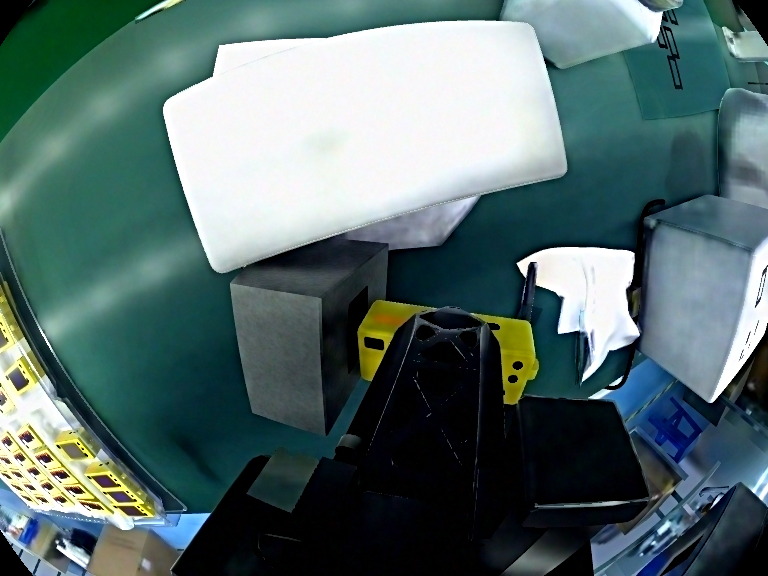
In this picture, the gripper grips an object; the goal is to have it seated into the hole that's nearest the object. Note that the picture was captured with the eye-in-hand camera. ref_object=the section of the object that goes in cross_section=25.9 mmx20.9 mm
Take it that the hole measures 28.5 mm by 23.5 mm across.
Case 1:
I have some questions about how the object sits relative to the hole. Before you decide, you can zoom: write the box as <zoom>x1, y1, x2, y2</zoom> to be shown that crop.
<zoom>330, 220, 660, 550</zoom>
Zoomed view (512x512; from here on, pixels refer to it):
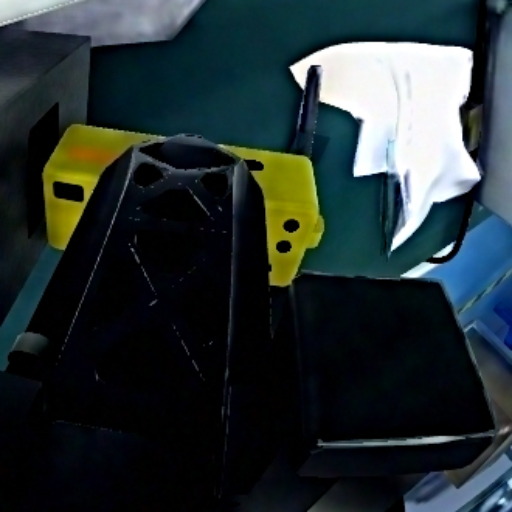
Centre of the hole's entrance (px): (44, 168)
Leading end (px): (57, 185)
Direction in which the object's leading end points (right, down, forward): [-0.96, -0.13, 0.25]
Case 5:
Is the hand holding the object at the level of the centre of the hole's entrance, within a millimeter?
No
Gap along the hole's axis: 3.2 mm
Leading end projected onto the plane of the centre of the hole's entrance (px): (44, 183)
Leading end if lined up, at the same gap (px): (56, 170)
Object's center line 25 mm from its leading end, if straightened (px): (157, 201)
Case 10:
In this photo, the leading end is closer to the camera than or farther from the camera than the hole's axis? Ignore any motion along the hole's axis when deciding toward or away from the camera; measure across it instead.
Farther
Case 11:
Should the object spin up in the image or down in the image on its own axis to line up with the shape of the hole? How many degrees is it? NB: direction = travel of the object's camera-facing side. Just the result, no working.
11° up
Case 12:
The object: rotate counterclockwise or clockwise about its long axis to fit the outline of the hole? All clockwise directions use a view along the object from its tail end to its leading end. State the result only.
Clockwise
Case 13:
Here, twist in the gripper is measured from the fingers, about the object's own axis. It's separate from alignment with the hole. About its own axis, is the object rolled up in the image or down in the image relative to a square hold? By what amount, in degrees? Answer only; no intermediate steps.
7° down
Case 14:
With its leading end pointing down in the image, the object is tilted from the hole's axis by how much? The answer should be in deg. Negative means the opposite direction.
-1
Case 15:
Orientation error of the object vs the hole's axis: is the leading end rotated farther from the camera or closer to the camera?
Farther
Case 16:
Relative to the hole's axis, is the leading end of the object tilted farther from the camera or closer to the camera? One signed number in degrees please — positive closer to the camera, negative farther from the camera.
-2
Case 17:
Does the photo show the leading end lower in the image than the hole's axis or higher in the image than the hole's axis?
Lower
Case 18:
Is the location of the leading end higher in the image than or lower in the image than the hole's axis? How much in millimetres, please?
3.5 mm lower
